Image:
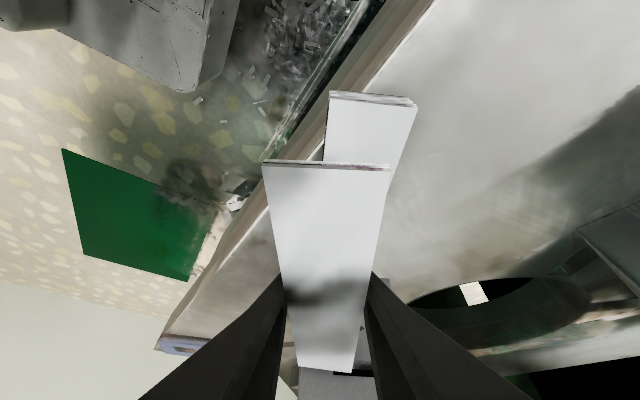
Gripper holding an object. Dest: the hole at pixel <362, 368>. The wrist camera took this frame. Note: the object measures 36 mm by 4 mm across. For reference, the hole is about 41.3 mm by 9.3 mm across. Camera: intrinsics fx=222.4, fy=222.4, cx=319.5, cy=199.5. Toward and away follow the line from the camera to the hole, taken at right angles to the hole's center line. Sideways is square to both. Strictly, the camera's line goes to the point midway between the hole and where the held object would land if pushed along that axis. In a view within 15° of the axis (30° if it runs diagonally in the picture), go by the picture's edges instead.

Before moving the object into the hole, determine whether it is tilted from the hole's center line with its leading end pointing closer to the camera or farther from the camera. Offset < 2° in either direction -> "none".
none
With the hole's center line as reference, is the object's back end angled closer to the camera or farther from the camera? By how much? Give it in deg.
1° farther
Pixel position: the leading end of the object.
(324, 366)
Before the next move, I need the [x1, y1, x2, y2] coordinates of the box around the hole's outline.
[332, 358, 393, 378]
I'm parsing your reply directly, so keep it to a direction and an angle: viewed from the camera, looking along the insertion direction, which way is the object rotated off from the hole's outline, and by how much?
clockwise 5°
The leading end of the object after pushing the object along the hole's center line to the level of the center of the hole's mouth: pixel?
(324, 366)
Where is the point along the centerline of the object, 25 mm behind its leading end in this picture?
(324, 350)
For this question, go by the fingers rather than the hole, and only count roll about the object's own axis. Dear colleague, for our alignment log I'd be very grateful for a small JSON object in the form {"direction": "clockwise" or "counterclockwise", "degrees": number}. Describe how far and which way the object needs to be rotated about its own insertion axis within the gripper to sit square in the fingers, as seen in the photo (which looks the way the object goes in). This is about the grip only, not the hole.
{"direction": "counterclockwise", "degrees": 6}
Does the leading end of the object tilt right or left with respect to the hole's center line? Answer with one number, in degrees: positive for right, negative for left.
8
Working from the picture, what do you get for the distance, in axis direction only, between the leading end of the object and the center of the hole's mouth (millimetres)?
2
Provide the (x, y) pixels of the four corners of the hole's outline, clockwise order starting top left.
(332, 358), (390, 362), (393, 378), (333, 374)
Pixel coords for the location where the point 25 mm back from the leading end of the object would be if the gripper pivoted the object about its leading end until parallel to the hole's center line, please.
(328, 355)
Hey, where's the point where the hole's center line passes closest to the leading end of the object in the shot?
(363, 367)
